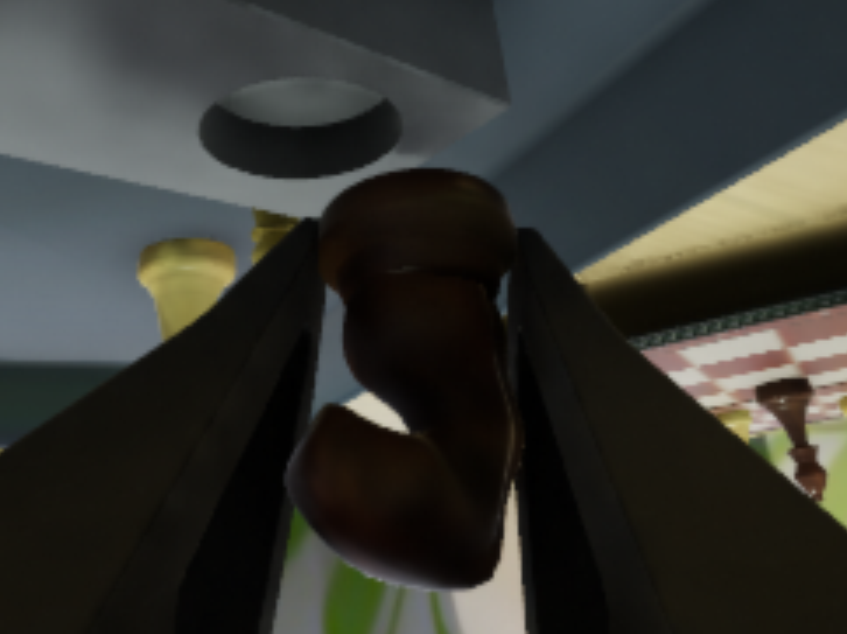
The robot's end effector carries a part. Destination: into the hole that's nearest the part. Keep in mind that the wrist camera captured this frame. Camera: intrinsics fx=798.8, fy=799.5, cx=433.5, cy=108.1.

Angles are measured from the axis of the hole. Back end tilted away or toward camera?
toward
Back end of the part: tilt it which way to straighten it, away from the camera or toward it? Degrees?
Away from the camera, 8.2°
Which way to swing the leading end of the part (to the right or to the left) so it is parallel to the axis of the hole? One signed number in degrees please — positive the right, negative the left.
-1.0
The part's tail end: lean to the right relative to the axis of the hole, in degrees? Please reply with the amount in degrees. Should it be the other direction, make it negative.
-1.0
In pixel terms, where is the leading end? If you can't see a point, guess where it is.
(414, 221)
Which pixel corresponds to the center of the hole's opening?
(302, 133)
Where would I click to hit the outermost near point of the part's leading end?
(416, 164)
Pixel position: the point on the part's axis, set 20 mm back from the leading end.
(427, 352)
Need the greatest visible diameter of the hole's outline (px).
204
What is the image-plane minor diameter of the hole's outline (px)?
101
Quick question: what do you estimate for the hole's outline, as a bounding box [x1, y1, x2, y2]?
[198, 77, 402, 179]
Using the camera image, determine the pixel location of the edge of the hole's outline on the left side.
(199, 140)
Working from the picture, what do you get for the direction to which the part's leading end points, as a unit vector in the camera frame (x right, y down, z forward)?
[-0.10, -0.77, 0.63]
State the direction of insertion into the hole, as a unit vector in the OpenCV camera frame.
[-0.11, -0.85, 0.51]
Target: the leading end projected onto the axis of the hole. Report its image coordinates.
(305, 231)
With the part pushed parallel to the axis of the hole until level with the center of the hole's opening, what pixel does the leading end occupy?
(404, 125)
